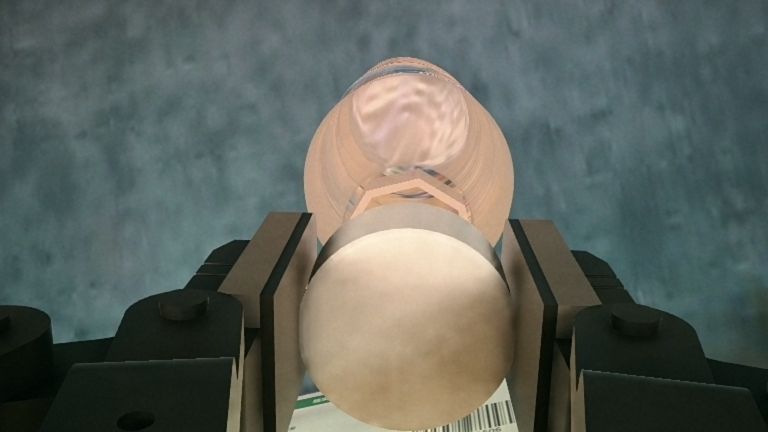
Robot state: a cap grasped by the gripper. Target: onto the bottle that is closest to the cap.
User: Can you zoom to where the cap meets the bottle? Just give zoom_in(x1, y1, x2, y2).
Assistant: zoom_in(260, 62, 630, 432)
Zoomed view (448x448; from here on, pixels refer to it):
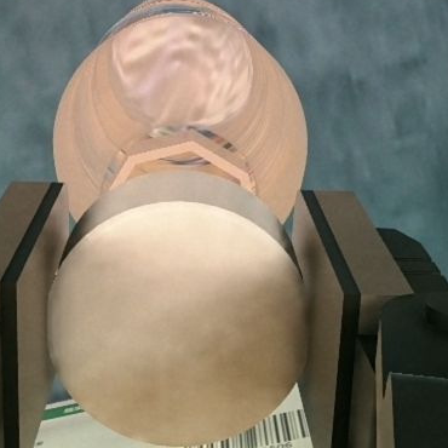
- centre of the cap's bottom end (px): (178, 285)
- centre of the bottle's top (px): (179, 222)
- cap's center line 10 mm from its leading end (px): (178, 318)
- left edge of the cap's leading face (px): (59, 284)
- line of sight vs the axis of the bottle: 15°
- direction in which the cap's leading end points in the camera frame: [0.03, -0.28, 0.96]
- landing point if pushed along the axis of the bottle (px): (179, 232)

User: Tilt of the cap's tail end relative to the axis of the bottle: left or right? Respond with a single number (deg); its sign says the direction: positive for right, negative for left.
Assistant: 0

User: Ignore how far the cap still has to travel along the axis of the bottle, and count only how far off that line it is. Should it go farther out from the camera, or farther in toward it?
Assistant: Farther in toward the camera, 1.6 mm.

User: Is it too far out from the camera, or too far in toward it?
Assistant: Too far out from the camera, 1.6 mm.

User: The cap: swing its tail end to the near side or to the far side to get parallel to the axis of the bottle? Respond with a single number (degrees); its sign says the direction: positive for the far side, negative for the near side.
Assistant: -3
